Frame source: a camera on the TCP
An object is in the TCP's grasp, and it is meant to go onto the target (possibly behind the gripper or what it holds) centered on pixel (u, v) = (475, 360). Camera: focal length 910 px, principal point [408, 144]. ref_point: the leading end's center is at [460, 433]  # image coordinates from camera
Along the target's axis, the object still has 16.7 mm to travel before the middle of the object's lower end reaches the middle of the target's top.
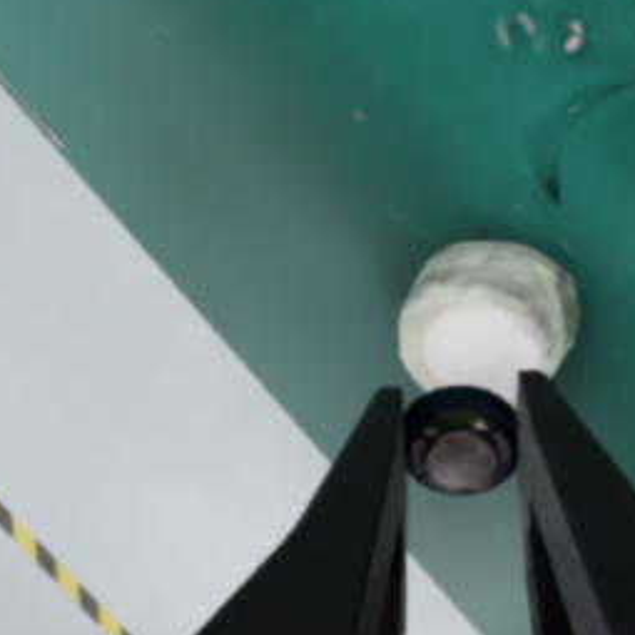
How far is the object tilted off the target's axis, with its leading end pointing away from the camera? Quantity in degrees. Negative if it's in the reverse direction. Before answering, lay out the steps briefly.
Leading end at [460, 433]
10 mm back along its center line: [463, 494]
If it were straight, that would be at [443, 493]
The difference has a component of 3.1 px nearer to the camera
At about 5.96 px/mm, that's 3.1 / 5.96 = 0.5 mm
Its rear end leans asin(0.5 / 10) = 3° that way, so its leading end points further from the camera
=> 3
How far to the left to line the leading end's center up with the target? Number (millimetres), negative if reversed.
0.8
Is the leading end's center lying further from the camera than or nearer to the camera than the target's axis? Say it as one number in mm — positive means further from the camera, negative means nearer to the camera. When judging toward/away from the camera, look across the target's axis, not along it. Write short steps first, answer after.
Leading end at [460, 433], target at [475, 360]
Gap along the axis ≈ 16.7 mm
Pushed straight on, it lands at [483, 351]
Its miss has a component of 11.0 px nearer to the camera
Scale that way ≈ 5.39 px/mm
Offset = 11.0 / 5.39 = 2.0 mm
=> -2.0
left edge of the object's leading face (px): [398, 423]
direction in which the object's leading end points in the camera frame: [0.02, -0.44, 0.90]
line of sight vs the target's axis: 41°
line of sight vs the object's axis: 44°
